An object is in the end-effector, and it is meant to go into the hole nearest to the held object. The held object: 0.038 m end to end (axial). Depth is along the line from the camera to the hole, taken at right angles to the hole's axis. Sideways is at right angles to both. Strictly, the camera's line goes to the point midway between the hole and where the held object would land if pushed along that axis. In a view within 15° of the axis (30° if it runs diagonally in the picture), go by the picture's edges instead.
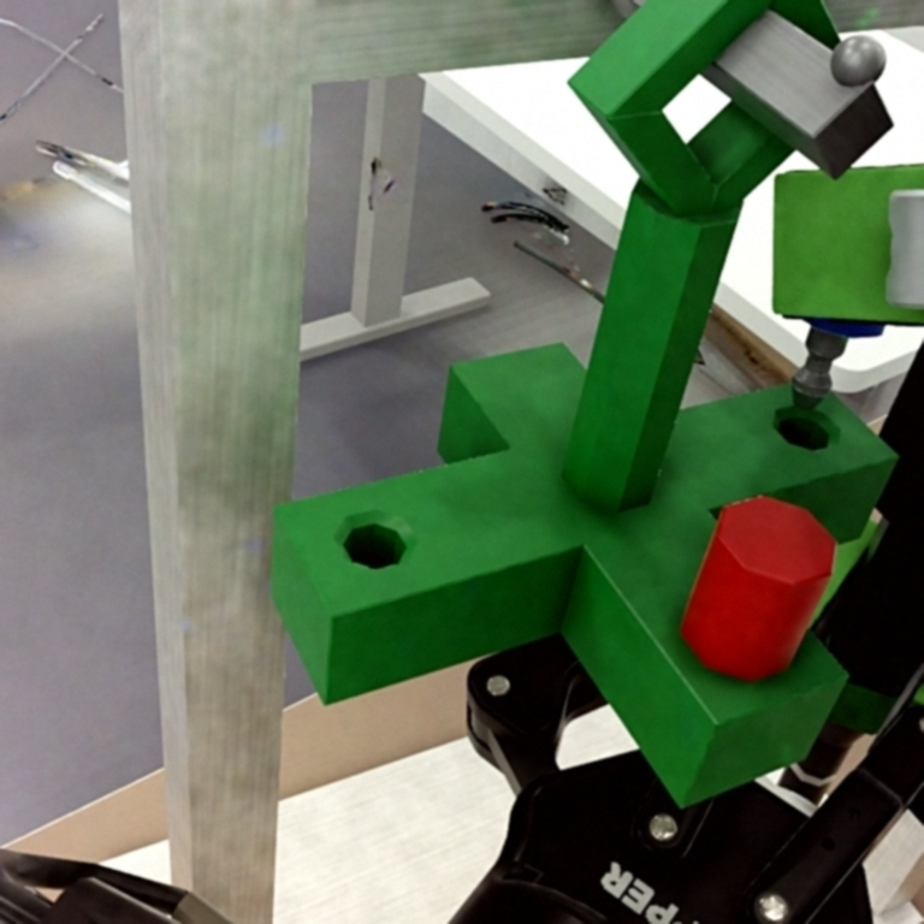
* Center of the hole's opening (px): x=806, y=427
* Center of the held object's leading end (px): x=803, y=407
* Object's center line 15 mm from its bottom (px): x=830, y=330
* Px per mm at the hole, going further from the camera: 3.3
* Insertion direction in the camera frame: [-0.12, 0.74, 0.66]
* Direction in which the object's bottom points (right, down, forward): [-0.19, 0.86, 0.47]
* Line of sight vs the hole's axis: 54°
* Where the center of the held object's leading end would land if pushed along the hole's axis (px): x=798, y=418
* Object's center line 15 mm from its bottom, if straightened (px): x=829, y=339
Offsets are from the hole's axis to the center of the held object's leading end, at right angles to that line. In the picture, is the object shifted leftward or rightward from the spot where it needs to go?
It's shifted leftward.
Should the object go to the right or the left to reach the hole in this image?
The right
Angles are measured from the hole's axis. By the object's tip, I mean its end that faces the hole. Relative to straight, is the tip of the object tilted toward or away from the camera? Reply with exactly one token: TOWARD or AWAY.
TOWARD
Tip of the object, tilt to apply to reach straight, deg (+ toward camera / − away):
-13°
